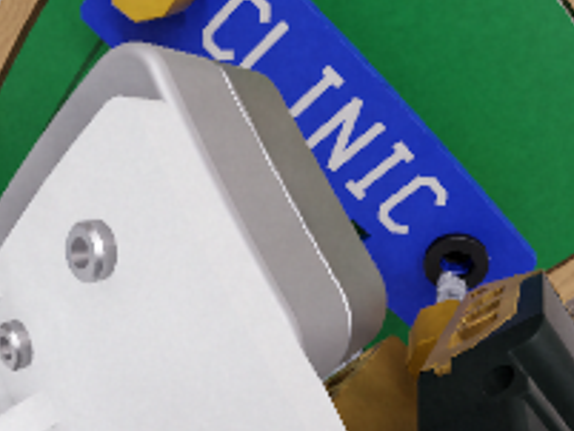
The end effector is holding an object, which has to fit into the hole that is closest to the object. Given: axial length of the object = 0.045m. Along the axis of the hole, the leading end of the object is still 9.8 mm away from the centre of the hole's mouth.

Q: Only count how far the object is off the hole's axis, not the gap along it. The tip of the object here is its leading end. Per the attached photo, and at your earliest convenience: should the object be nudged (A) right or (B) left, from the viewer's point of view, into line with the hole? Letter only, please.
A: A
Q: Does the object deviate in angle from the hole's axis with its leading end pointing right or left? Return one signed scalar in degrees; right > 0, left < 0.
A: 0
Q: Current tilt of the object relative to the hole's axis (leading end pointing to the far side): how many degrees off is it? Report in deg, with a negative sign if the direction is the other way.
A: 3
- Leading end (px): (451, 282)
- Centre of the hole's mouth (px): (456, 266)
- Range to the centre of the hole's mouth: 19.5 cm
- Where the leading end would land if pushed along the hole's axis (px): (450, 266)
